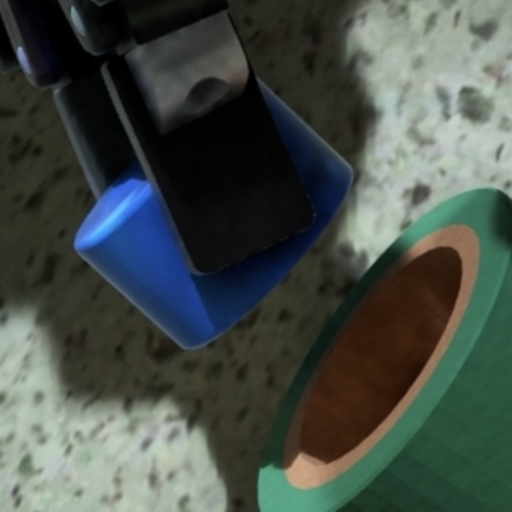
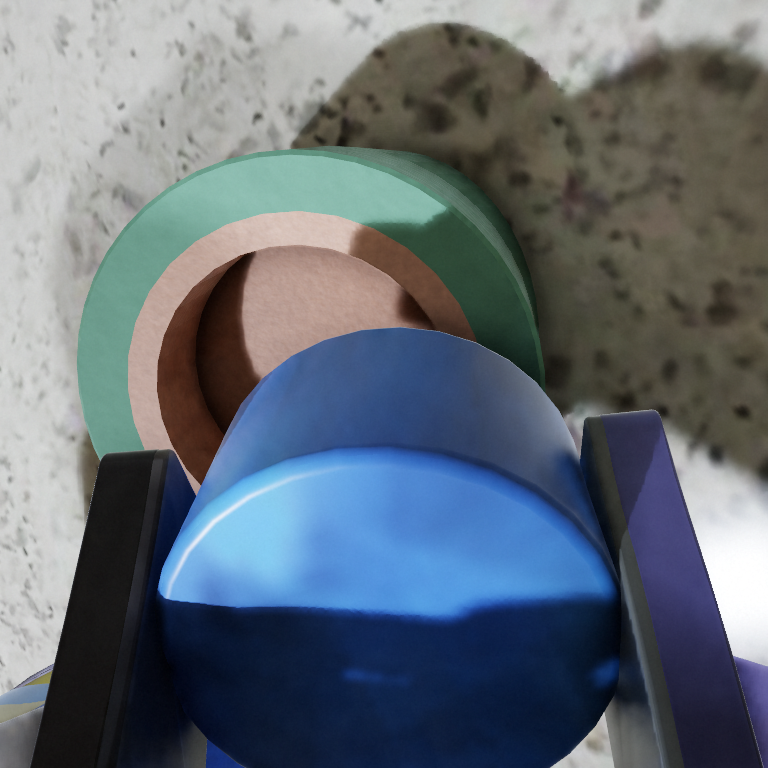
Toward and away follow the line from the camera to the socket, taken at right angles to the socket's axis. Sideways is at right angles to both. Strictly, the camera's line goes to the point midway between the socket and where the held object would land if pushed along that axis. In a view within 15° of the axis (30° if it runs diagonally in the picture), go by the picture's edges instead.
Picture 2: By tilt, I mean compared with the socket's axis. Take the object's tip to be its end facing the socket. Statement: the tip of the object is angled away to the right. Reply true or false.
false
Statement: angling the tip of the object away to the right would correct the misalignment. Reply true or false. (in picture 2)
true
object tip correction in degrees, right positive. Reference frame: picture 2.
7.2
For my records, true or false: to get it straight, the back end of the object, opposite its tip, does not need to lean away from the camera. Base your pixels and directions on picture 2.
True
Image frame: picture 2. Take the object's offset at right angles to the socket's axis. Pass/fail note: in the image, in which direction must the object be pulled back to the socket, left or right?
Left
